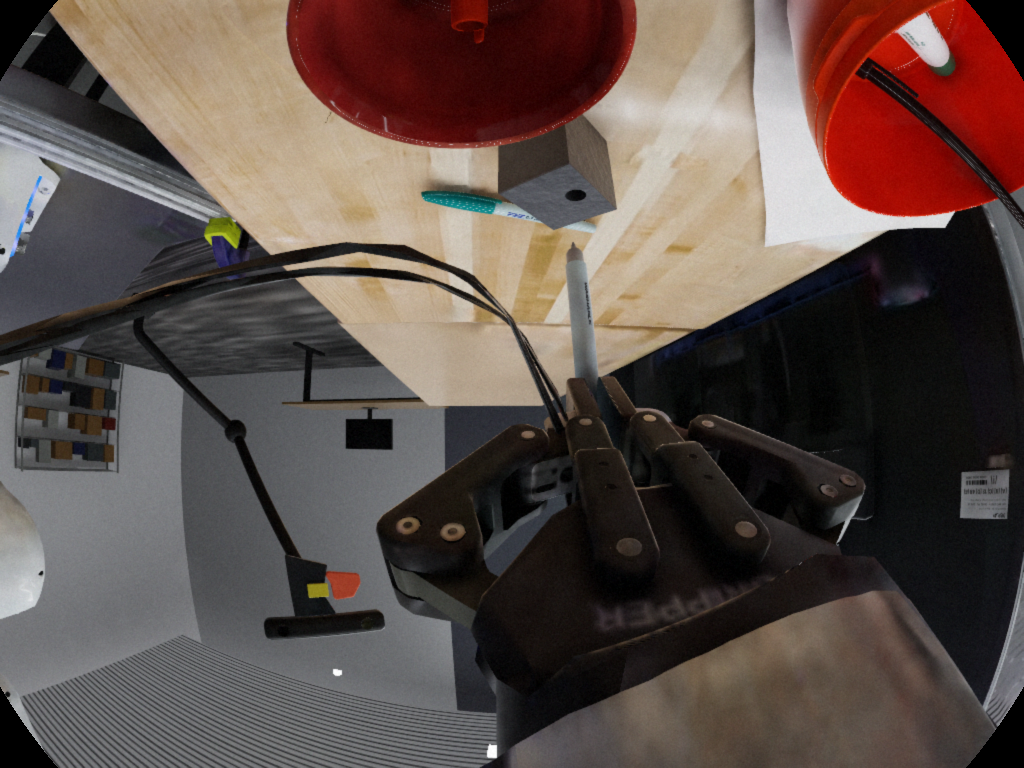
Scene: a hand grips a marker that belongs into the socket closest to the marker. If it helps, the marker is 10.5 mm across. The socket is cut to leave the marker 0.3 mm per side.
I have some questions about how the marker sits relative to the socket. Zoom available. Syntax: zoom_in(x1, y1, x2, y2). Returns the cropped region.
zoom_in(460, 140, 660, 340)
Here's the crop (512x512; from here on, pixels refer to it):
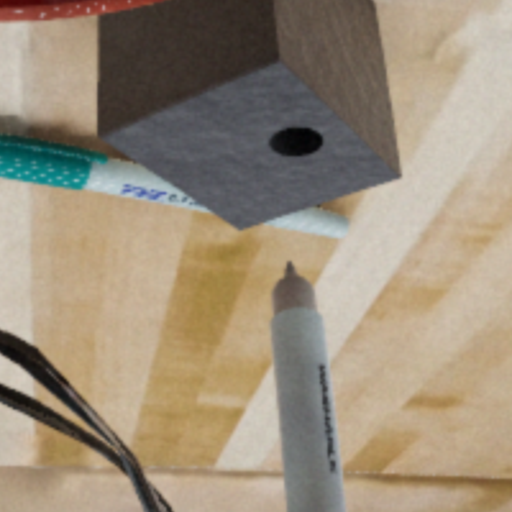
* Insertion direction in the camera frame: [-0.01, -0.99, 0.14]
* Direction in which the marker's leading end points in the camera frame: [-0.02, -0.95, 0.31]
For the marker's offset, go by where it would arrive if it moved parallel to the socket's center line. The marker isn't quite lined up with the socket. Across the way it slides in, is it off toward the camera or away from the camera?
away
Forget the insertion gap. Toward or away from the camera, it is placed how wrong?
Too far away from the camera
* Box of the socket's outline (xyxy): [269, 127, 323, 156]
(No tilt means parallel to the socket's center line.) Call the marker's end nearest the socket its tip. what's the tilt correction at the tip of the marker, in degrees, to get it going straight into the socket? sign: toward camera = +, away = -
+10.0°
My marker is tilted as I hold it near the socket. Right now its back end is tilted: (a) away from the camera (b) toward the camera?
b
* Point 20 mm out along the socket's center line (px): [303, 224]
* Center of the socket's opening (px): [296, 142]
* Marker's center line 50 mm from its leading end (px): [314, 491]
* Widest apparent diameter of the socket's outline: 54 px
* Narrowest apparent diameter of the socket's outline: 29 px
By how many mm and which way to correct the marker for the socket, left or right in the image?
3.4 mm right
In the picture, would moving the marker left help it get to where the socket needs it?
No
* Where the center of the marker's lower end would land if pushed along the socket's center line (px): [280, 148]
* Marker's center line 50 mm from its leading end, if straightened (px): [304, 507]
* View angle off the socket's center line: 56.3°
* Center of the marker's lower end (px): [289, 262]
